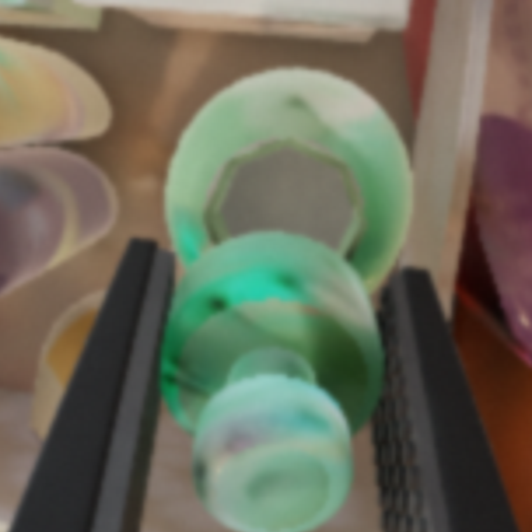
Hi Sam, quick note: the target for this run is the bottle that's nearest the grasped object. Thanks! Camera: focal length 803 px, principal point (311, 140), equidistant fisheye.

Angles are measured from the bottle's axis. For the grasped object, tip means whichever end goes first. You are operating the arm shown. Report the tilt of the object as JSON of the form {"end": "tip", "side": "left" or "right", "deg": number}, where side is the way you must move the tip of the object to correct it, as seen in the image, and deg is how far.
{"end": "tip", "side": "right", "deg": 2}
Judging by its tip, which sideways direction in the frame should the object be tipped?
Right
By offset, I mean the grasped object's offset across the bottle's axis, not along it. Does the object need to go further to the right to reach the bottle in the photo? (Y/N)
Y
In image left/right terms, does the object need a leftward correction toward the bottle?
No
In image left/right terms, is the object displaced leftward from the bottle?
Yes
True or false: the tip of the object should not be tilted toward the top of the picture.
True
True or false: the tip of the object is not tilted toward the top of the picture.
False
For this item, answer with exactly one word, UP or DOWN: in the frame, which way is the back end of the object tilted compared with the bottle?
DOWN
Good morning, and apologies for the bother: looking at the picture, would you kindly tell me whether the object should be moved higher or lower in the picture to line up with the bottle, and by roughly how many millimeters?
Higher, by 16.5 mm
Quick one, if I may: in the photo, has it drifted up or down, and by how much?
Down, 16.5 mm
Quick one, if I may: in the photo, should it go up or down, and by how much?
Up, 16.5 mm
